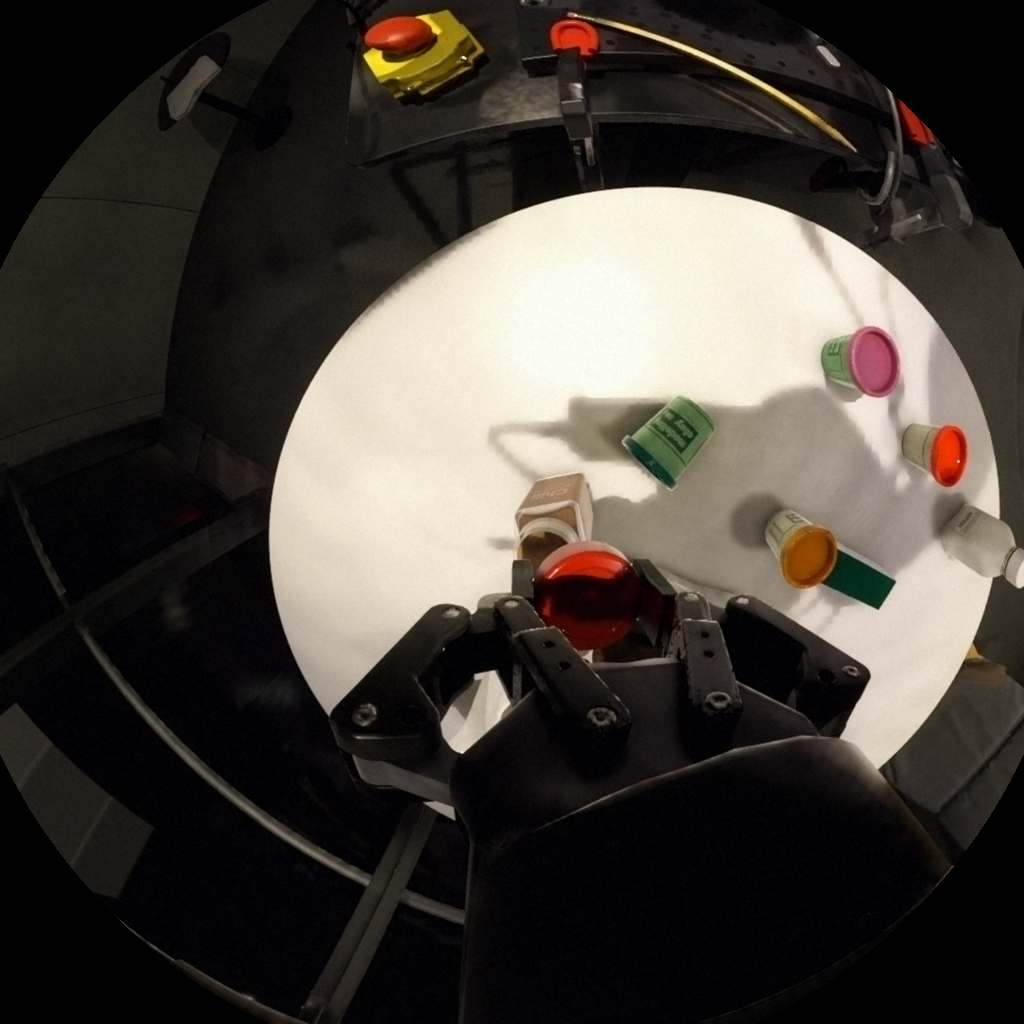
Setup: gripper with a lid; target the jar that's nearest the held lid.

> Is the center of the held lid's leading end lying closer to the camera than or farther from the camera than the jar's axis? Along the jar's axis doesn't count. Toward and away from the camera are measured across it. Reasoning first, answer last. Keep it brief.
Leading end at [583, 589], jar at [544, 557]
Gap along the axis ≈ 55.6 mm
Pushed straight on, it lands at [590, 537]
Its miss has a component of 30.0 px closer to the camera
Scale that way ≈ 1.61 px/mm
Offset = 30.0 / 1.61 = 18.6 mm
So: closer
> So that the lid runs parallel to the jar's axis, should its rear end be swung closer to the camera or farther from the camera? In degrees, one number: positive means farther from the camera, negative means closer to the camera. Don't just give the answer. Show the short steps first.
Leading end at [583, 589]
10 mm back along its center line: [588, 599]
If it were straight, that would be at [582, 602]
The difference has a component of 3.8 px closer to the camera
At about 2.1 px/mm, that's 3.8 / 2.1 = 1.8 mm
Its rear end leans asin(1.8 / 10) = 10° that way, so its leading end points farther from the camera
So: 10
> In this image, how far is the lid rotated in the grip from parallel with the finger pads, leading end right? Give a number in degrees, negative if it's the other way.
0
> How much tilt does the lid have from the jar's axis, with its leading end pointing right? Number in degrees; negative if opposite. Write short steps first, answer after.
Leading end at [583, 589]
10 mm back along its center line: [588, 599]
If it were straight, that would be at [582, 602]
The difference has a component of 5.0 px right
At about 2.47 px/mm, that's 5.0 / 2.47 = 2.0 mm
Its rear end leans asin(2.0 / 10) = 12° that way, so its leading end points left
So: -12
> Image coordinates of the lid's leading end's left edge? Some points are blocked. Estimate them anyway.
[532, 581]
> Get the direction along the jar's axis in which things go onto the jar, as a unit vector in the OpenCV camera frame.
[0.23, -0.34, 0.91]
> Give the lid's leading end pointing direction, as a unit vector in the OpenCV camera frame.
[0.00, -0.21, 0.98]
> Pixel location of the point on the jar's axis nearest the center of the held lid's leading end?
[525, 612]
